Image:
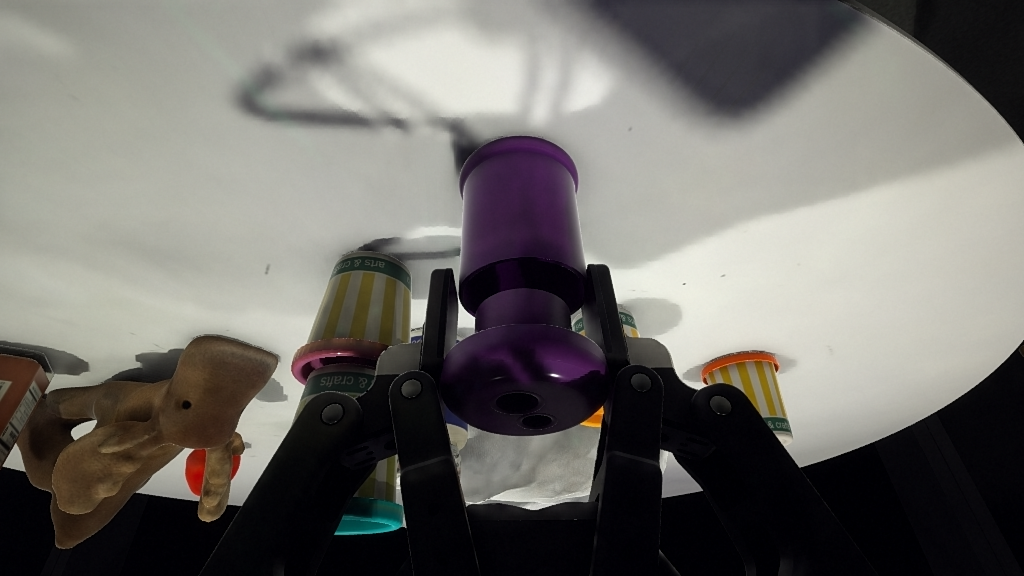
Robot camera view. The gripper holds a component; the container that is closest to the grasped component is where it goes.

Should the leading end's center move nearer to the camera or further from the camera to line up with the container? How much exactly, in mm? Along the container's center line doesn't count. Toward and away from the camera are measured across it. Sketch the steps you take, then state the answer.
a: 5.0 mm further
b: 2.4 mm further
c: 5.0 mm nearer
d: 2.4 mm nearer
Leading end at (522, 318), container at (523, 296)
Gap along the axis ≈ 11.0 mm
Pushed straight in, it lands at (521, 288)
Its miss has a component of 8.4 px nearer to the camera
Scale that way ≈ 1.69 px/mm
Offset = 8.4 / 1.69 = 5.0 mm
Answer: a

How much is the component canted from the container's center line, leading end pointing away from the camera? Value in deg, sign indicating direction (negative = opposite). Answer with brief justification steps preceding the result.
Leading end at (522, 318)
30 mm back along its center line: (525, 411)
If it were straight, that would be at (526, 415)
The difference has a component of 3.7 px nearer to the camera
At about 1.22 px/mm, that's 3.7 / 1.22 = 3.0 mm
Its back end leans asin(3.0 / 30) = 6° that way, so its leading end points further from the camera
Answer: 6

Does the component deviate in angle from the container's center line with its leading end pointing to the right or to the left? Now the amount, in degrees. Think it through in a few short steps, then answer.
Leading end at (522, 318)
30 mm back along its center line: (525, 411)
If it were straight, that would be at (526, 415)
The difference has a component of 0.9 px to the left
At about 3.76 px/mm, that's 0.9 / 3.76 = 0.2 mm
Its back end leans asin(0.2 / 30) = 0° that way
Answer: 0°

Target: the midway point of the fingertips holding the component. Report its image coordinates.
(520, 279)

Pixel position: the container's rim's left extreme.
(463, 299)

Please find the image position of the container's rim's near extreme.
(522, 260)

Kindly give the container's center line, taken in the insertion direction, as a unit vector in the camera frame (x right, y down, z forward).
[-0.02, -0.83, 0.56]
